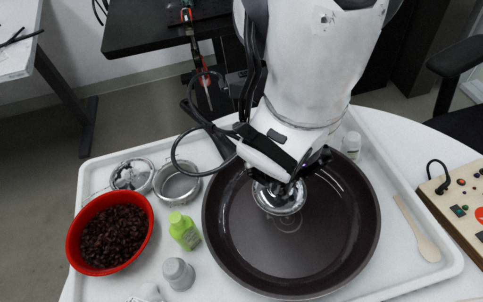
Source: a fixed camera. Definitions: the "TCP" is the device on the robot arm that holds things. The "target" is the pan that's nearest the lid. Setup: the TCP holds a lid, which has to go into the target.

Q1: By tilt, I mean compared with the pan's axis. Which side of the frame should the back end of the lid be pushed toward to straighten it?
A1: Left
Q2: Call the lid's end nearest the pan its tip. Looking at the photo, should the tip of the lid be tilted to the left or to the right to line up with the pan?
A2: To the right.
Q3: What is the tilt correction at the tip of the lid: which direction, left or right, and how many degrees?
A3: Right, 7°
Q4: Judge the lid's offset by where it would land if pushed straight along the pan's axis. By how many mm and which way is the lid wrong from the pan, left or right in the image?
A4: 12.6 mm left
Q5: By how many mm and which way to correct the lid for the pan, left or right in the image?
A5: 12.6 mm right
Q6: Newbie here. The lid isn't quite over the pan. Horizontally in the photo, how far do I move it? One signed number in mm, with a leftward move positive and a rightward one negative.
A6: -12.6 mm
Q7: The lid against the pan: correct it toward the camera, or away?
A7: toward the camera
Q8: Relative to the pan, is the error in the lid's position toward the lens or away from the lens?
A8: Away from the lens
